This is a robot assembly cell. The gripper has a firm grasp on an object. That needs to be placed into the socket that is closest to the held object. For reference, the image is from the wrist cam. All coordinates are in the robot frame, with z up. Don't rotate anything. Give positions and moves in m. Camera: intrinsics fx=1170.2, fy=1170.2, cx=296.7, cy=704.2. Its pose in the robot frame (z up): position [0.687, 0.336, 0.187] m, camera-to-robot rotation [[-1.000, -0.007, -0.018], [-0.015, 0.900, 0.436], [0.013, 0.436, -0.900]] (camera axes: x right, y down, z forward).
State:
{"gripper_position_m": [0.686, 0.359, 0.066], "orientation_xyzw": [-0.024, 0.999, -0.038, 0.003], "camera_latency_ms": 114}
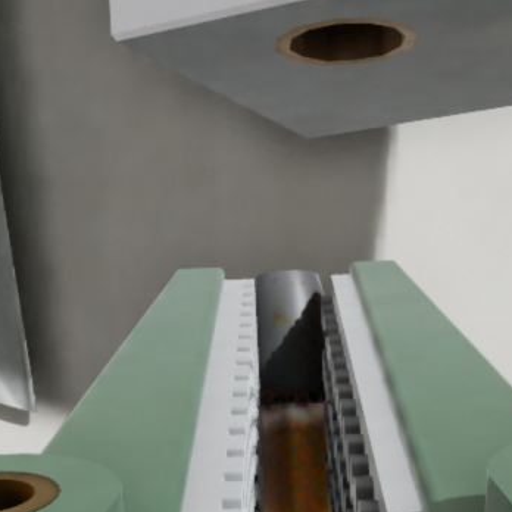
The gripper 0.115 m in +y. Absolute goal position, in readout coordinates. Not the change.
[0.686, 0.474, 0.066]

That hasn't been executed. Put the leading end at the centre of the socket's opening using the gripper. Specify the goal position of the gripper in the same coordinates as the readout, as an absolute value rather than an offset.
[0.680, 0.338, 0.063]
